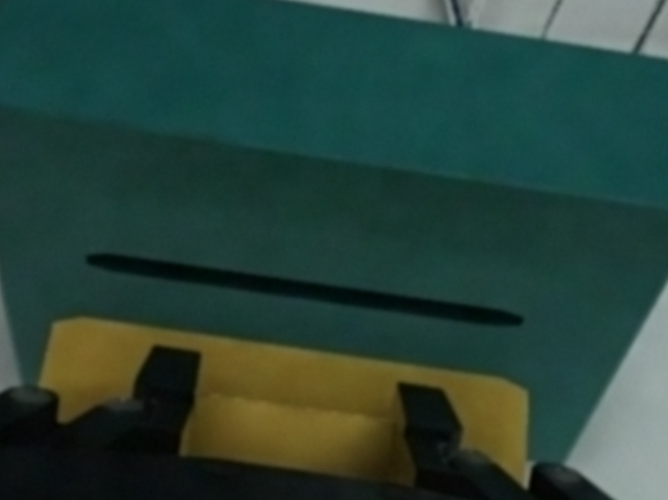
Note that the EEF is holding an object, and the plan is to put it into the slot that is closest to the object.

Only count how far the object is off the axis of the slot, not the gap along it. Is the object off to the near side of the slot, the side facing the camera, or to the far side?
near
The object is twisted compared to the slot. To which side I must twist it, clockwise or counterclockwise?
Counterclockwise
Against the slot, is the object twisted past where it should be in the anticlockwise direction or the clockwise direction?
clockwise
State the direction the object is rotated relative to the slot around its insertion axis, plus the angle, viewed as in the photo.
clockwise, 2°
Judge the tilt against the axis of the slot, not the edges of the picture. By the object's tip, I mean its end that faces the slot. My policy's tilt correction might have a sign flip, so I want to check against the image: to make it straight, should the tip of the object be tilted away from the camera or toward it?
The tip should be tilted away from the camera.
